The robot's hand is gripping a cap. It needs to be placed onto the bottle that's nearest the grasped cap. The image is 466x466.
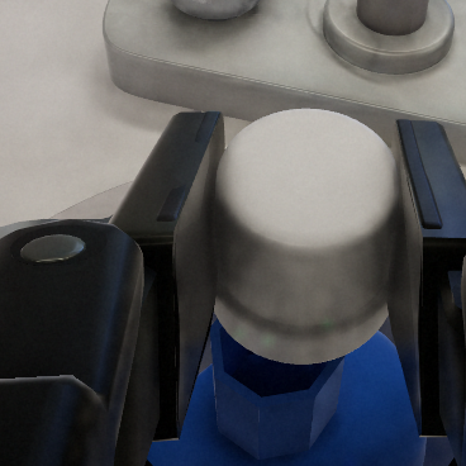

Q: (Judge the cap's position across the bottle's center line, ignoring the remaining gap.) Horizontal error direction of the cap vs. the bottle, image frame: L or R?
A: R
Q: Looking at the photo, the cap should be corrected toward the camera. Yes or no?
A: Yes
